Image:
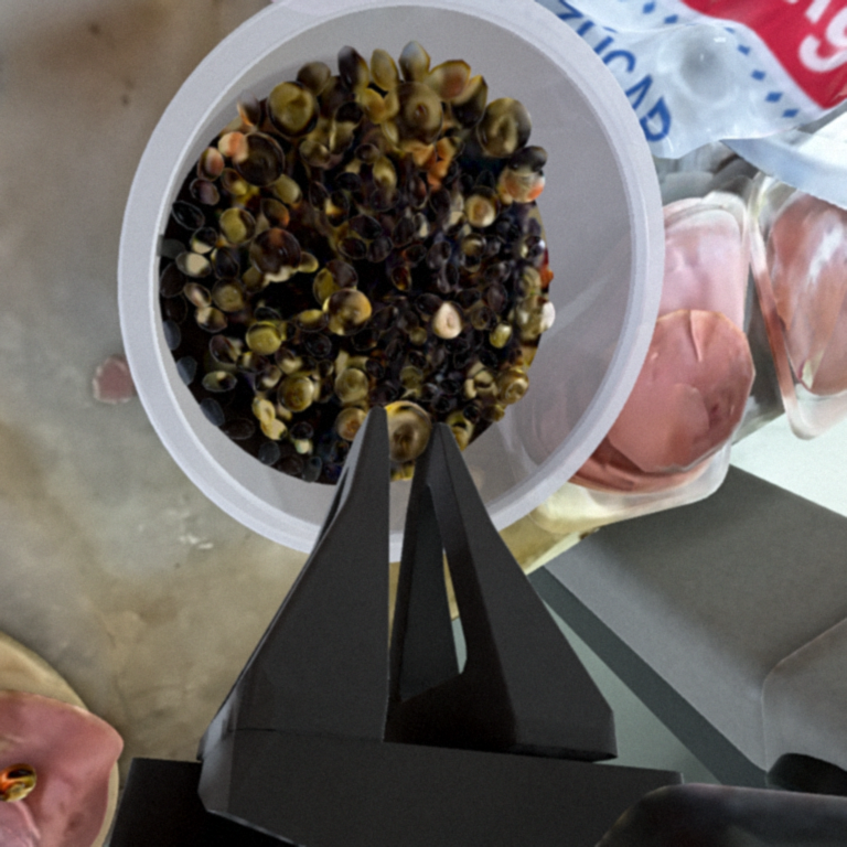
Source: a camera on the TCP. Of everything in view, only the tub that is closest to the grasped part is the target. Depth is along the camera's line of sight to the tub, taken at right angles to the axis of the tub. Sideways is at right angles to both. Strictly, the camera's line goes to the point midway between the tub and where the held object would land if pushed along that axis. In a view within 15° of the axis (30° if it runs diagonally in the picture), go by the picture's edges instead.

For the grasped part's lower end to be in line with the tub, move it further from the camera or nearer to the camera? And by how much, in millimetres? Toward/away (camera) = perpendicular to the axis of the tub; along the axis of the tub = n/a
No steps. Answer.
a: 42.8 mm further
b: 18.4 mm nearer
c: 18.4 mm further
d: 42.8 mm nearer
c
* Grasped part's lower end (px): [397, 426]
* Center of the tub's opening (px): [434, 306]
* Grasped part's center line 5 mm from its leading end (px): [404, 434]
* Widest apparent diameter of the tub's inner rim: 546 px
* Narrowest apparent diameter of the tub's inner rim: 488 px
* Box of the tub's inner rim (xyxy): [151, 3, 647, 542]
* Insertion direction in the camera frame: [-0.37, -0.31, 0.88]
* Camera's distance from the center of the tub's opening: 21.9 cm
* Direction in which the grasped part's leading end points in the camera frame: [-0.35, -0.36, 0.87]
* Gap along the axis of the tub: 59.4 mm
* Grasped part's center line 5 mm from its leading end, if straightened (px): [404, 433]
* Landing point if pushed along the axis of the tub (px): [338, 371]
